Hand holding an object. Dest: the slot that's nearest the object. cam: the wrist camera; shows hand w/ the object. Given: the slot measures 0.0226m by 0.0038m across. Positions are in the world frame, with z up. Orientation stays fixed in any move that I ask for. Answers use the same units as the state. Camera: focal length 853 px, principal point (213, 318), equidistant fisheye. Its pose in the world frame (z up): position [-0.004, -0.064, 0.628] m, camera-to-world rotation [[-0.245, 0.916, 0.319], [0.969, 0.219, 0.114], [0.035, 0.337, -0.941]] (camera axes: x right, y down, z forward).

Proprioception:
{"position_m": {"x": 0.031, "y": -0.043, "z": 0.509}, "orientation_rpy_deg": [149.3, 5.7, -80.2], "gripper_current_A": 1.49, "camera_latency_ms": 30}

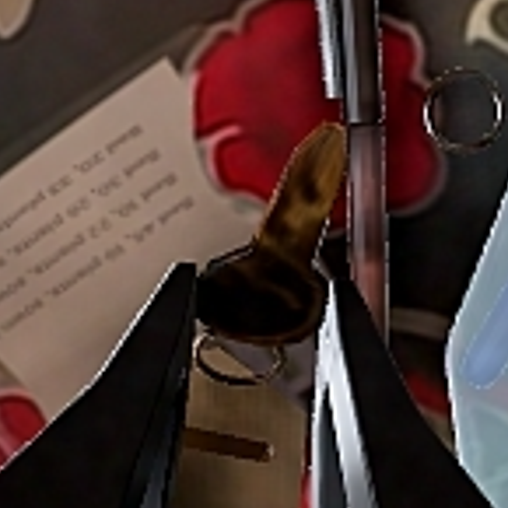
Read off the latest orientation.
[149.3, 5.7, -80.2]

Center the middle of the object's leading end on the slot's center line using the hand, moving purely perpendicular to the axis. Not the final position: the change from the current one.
{"x": 0.006, "y": -0.002, "z": 0.010}
